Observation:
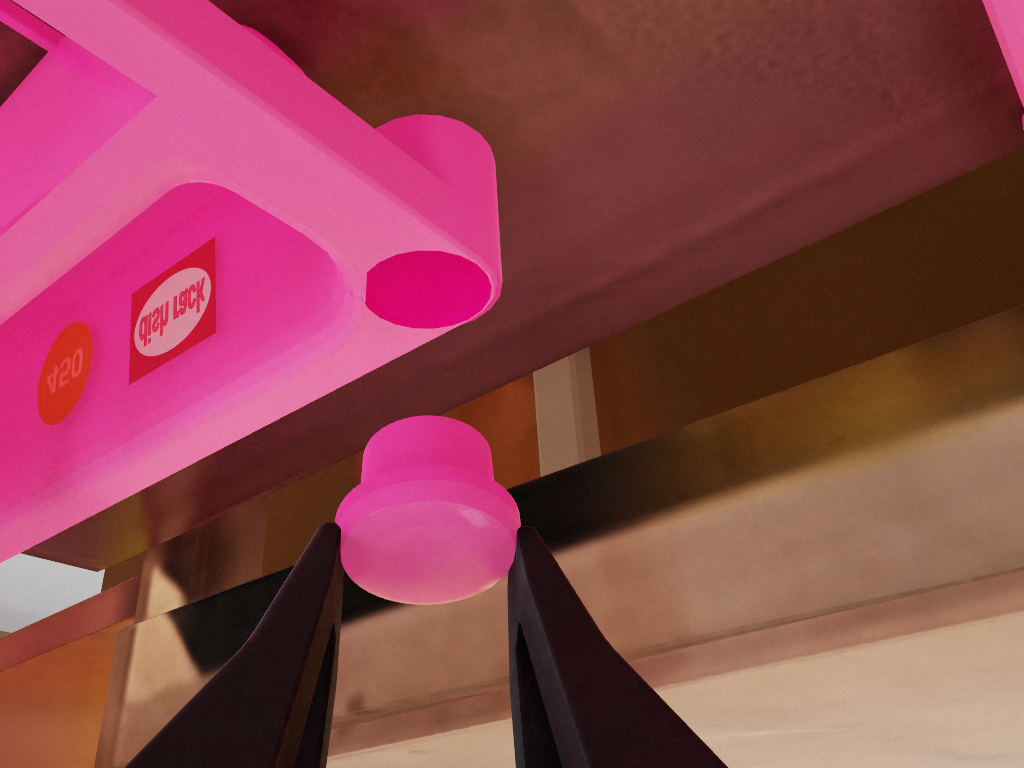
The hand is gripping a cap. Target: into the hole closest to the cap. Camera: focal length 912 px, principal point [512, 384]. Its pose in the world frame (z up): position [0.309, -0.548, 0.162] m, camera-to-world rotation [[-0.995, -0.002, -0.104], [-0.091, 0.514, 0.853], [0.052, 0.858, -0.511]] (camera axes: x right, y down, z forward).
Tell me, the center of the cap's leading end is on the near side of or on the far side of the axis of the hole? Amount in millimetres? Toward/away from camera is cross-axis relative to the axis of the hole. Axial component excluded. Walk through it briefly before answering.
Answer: Leading end at [427, 460], hole at [426, 291]
Gap along the axis ≈ 30.8 mm
Pushed straight in, it lands at [427, 313]
Its miss has a component of 22.6 px to the far side
Scale that way ≈ 3.17 px/mm
Offset = 22.6 / 3.17 = 7.1 mm
So: far side, 7.1 mm
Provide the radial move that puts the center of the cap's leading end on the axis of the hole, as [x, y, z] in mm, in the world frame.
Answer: [0.3, -7.1, 0.0]
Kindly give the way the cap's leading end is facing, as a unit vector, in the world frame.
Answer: [0.00, 0.27, -0.96]
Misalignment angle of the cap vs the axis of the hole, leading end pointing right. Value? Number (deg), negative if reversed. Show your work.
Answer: Leading end at [427, 460]
20 mm back along its center line: [428, 556]
If it were straight, that would be at [428, 572]
The difference has a component of 0.5 px right
At about 6.34 px/mm, that's 0.5 / 6.34 = 0.1 mm
Its tail end leans asin(0.1 / 20) = 0° that way
So: 0
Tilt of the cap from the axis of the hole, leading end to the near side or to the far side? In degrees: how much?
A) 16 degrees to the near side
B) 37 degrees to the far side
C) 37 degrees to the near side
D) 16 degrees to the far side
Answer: D
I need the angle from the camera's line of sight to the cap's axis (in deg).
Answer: 48 degrees
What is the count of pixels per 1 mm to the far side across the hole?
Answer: 3.3
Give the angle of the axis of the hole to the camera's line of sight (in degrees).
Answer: 53 degrees
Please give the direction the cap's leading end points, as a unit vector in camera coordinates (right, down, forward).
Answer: [-0.07, -0.69, 0.72]
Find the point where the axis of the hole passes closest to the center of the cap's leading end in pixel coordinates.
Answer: [426, 441]
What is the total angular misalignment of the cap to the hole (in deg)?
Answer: 16 degrees
